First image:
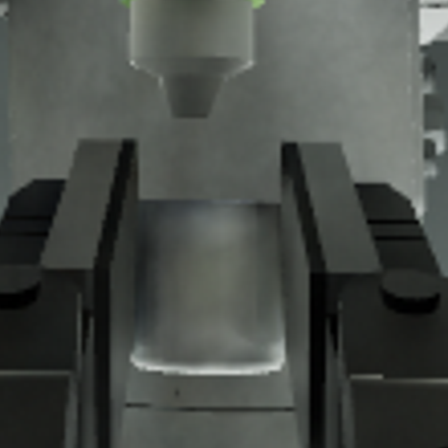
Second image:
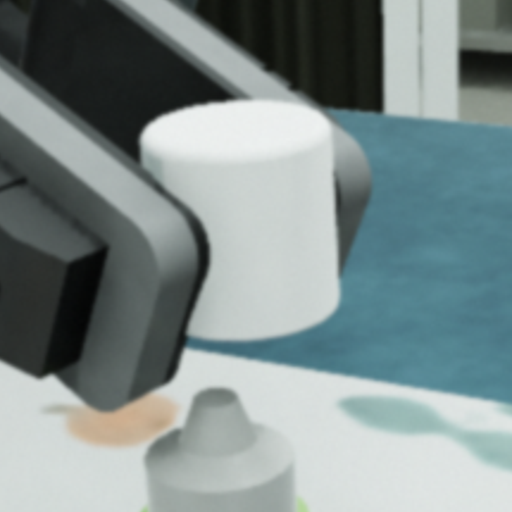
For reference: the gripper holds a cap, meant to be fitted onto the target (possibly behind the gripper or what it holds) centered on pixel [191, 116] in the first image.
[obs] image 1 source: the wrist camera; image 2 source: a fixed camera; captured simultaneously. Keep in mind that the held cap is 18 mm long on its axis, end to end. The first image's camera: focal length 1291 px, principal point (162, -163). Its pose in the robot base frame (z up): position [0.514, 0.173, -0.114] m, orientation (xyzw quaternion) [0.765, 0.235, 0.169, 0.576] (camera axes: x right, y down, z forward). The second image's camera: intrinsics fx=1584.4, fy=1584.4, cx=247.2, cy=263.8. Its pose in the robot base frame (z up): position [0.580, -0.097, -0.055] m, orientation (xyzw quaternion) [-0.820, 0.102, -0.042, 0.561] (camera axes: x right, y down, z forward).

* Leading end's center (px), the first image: (208, 202)
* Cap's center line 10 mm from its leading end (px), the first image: (207, 290)
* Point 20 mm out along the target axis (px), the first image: (189, 292)
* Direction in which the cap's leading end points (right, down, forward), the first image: [0.01, -0.95, 0.30]
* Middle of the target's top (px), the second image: (215, 397)
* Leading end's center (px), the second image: (247, 305)
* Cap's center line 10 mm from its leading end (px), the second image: (240, 208)
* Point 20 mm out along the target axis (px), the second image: (204, 207)
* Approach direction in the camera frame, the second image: [0.05, 0.93, 0.37]
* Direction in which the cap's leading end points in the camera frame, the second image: [0.06, 0.93, 0.35]
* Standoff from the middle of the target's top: 9.9 mm
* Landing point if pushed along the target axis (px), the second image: (251, 397)
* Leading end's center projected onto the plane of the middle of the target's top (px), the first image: (208, 118)
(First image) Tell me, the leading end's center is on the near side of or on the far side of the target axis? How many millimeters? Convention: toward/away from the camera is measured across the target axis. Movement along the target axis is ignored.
3.0 mm to the far side
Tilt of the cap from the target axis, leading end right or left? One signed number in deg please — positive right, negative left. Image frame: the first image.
0.1
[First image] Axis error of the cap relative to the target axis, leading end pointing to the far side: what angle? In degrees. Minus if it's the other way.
1.3
